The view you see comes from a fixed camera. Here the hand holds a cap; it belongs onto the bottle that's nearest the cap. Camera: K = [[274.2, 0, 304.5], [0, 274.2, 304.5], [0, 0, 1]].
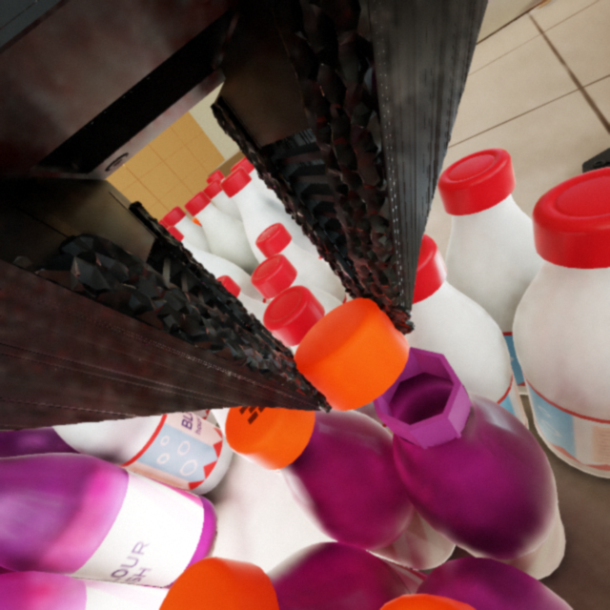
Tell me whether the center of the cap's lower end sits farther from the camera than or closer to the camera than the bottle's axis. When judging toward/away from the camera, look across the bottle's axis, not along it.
Farther

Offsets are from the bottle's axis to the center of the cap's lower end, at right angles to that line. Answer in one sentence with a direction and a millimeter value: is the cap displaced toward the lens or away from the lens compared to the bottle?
It is displaced 9.6 mm away from the lens.

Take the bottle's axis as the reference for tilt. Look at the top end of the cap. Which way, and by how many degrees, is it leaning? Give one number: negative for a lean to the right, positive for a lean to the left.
+2°

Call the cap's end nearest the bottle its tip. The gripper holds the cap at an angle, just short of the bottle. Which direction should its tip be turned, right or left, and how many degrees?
Left, 2 degrees

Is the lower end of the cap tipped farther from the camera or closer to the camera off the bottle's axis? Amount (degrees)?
Closer, 18 degrees

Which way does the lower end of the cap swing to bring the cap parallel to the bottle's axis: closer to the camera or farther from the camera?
Farther

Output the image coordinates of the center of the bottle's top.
(410, 384)

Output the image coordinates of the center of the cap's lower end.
(362, 367)

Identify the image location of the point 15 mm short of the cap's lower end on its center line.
(331, 331)

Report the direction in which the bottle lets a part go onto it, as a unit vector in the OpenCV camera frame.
[0.55, 0.64, 0.53]

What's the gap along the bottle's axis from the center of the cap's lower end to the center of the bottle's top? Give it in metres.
0.0062 m

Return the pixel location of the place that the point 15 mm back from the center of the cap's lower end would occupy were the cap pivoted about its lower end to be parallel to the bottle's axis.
(337, 337)

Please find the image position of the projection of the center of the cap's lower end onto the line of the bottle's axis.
(402, 373)

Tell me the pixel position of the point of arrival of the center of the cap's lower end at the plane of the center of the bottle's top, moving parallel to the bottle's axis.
(371, 377)

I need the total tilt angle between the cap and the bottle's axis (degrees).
18 degrees
